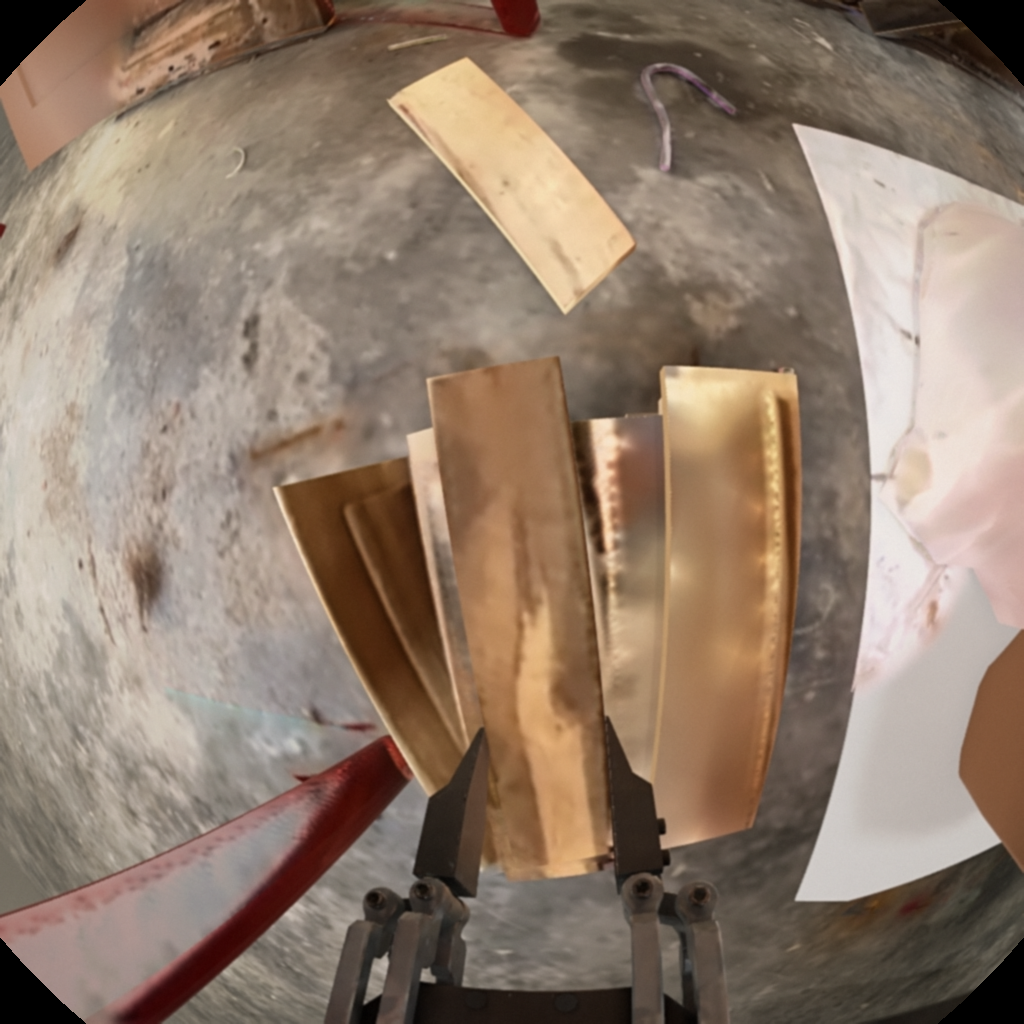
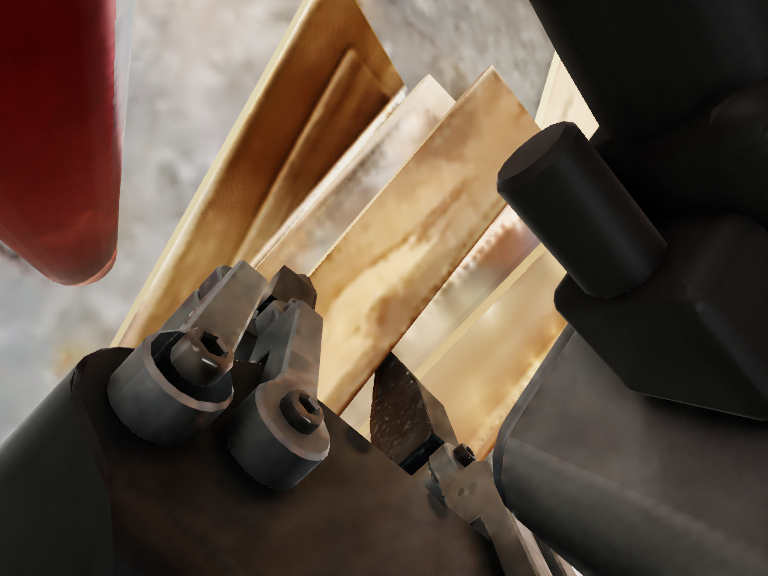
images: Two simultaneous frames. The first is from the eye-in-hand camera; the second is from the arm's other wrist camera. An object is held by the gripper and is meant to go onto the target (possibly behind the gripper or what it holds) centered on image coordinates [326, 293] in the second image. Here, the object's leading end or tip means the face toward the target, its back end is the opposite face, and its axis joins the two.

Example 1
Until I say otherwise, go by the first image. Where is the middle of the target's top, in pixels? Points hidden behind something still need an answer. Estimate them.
[524, 692]
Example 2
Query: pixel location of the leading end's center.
[539, 645]
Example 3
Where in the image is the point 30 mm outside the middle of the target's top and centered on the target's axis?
[513, 731]
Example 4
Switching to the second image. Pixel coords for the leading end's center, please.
[388, 267]
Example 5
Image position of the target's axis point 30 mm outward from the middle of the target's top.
[349, 293]
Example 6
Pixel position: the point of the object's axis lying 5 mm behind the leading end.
[393, 266]
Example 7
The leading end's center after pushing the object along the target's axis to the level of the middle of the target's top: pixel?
[377, 269]
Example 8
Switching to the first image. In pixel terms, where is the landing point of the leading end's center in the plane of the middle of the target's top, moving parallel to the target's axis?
[542, 635]
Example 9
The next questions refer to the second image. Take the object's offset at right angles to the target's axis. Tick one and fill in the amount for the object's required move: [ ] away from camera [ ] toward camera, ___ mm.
Toward camera, 22.5 mm
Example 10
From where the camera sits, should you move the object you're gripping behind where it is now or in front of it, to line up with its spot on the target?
In front
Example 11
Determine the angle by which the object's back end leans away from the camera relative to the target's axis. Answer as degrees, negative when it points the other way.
1
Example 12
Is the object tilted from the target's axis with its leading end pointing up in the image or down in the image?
Down
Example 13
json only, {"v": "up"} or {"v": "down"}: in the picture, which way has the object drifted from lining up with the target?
{"v": "up"}
